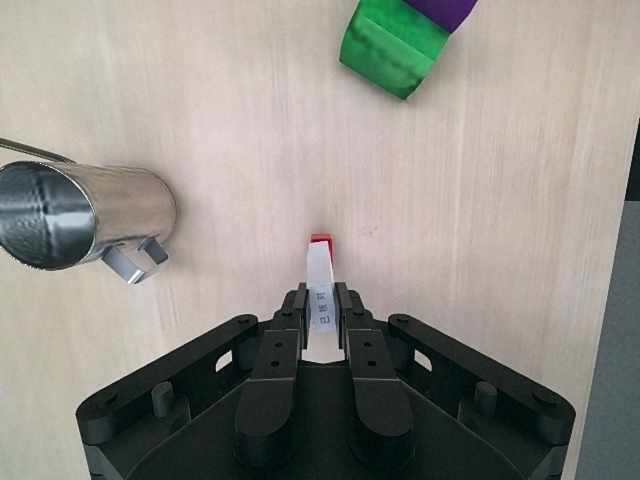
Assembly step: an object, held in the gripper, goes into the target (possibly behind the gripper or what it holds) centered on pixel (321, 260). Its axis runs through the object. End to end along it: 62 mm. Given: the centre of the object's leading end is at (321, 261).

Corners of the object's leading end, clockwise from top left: (308, 243), (327, 240), (333, 277), (316, 280)
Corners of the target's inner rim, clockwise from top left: (311, 239), (331, 239), (331, 280), (313, 280)
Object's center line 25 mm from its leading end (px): (322, 277)
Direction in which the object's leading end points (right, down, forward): [-0.01, -0.38, 0.92]
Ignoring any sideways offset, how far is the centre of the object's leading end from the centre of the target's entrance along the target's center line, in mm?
Hard to tell at this size: roughly 0 to 14 mm. A closer look would settle it.
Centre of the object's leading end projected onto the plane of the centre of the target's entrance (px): (321, 259)
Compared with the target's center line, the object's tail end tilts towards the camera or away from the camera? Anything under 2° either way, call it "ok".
Away
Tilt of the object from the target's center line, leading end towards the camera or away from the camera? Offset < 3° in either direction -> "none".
Towards
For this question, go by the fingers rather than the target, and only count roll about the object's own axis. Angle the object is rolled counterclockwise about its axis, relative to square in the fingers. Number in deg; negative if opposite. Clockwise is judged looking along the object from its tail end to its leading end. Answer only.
9
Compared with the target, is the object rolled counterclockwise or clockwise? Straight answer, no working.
Counterclockwise
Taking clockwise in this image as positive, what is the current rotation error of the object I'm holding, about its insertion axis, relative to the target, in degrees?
-8°
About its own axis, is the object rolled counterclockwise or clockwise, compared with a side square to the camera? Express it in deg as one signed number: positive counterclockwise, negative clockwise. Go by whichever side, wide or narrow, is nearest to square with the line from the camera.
7
